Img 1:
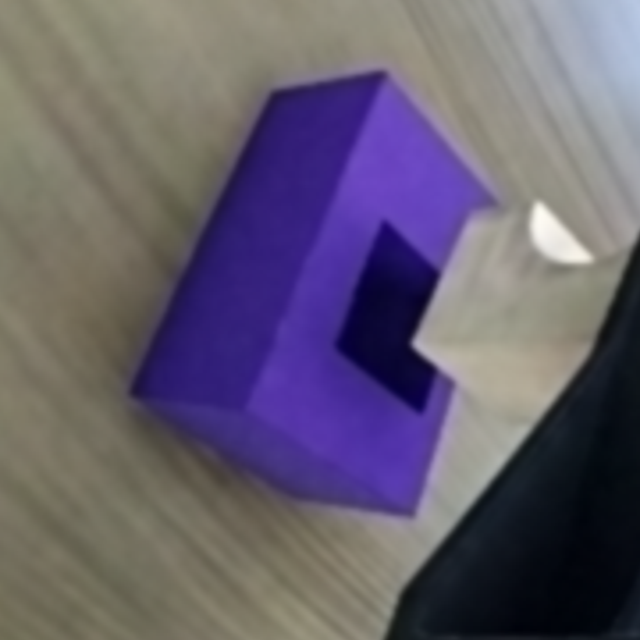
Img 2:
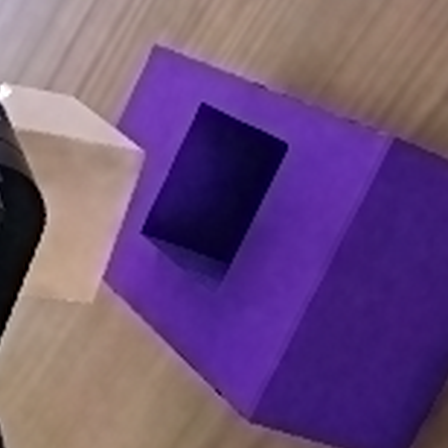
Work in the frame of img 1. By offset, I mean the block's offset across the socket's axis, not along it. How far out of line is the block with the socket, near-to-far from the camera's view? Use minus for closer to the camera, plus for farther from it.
-9.2 mm
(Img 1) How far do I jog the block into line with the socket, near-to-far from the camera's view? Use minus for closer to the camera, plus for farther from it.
+9.2 mm
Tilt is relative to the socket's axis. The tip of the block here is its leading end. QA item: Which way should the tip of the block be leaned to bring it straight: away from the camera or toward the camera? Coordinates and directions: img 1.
The tip should be leaned 8° toward the camera.
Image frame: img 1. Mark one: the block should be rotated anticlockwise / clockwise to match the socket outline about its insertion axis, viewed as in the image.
anticlockwise
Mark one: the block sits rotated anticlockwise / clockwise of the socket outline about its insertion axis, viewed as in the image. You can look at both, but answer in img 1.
clockwise
